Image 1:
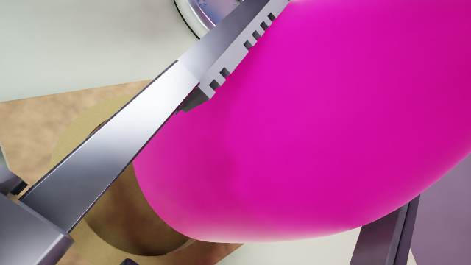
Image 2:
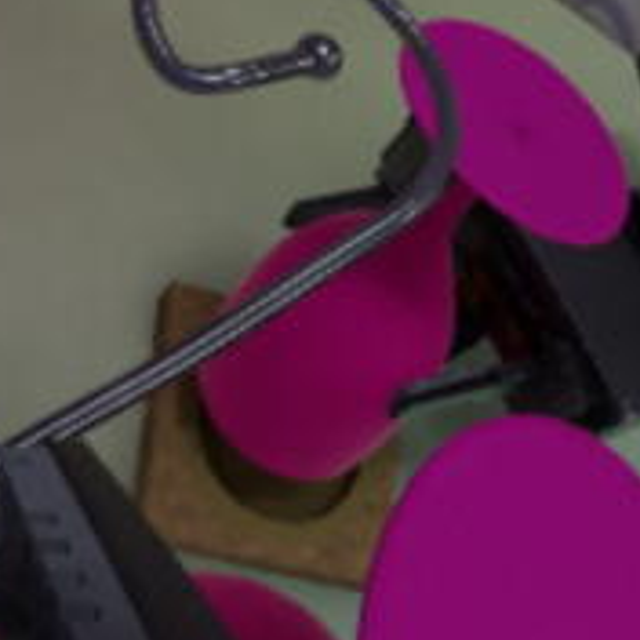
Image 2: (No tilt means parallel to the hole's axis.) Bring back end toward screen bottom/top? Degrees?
Toward screen bottom, 9°
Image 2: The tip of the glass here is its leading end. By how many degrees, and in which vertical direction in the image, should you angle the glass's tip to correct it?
9° up
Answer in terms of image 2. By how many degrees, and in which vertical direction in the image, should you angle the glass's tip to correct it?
9° up
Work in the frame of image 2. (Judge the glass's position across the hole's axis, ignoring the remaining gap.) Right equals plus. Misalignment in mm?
-14 mm
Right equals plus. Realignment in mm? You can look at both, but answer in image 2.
14 mm
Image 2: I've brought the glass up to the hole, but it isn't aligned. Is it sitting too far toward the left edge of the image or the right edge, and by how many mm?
The left edge, 14 mm
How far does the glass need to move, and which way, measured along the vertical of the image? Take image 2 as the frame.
8 mm toward the bottom
